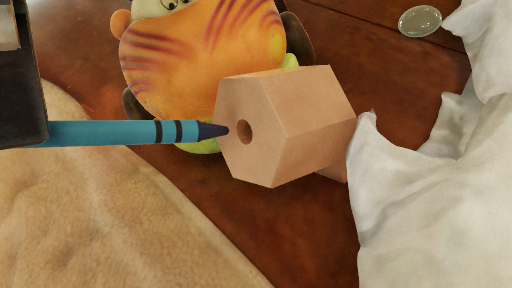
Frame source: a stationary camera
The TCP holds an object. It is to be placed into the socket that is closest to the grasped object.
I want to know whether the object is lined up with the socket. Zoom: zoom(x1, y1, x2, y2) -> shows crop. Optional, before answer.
zoom(130, 60, 270, 200)
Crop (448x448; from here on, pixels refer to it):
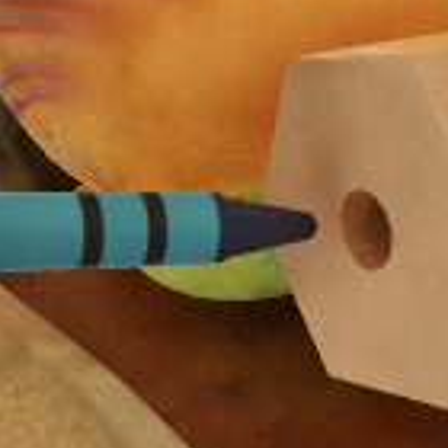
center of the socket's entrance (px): [365, 230]
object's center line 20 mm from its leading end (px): [136, 229]
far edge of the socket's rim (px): [342, 236]
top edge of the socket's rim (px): [355, 189]
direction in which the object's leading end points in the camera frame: [0.88, -0.03, 0.47]
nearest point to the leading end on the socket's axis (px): [349, 234]
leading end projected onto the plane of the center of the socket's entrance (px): [330, 221]
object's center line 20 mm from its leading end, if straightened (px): [154, 267]
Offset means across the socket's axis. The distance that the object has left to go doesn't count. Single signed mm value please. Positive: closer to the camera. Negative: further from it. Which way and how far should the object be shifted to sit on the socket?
6
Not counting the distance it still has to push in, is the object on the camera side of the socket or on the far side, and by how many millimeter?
On the far side, 6 mm.
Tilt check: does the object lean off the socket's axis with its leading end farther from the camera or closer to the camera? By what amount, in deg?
8.9 deg closer
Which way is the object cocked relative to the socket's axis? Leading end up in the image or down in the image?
down
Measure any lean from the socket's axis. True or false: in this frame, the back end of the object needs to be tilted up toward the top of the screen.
False
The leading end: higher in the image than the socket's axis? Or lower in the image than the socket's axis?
higher
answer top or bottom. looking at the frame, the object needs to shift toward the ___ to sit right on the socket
bottom
